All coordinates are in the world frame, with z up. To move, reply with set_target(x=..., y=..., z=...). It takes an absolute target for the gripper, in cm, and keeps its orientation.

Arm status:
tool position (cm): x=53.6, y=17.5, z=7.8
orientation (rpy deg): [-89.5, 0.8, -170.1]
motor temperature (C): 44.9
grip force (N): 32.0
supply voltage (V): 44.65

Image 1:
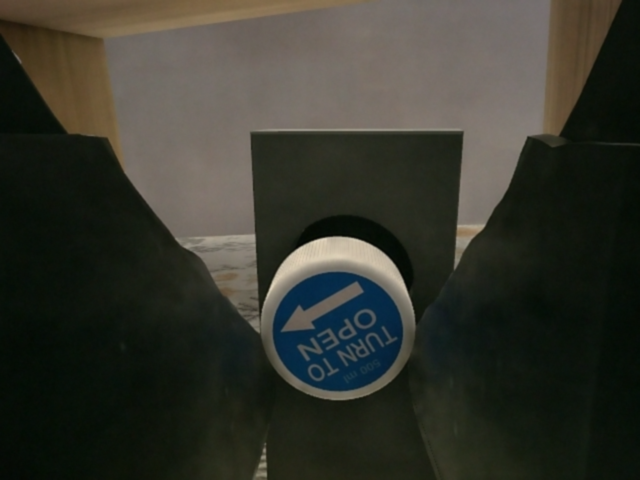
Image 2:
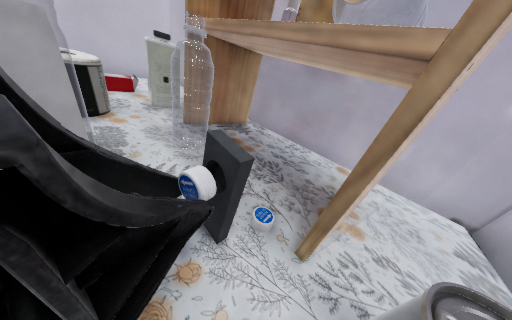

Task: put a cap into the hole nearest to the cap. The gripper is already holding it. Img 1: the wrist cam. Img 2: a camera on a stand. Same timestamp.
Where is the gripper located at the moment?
x=53.6, y=17.5, z=7.8
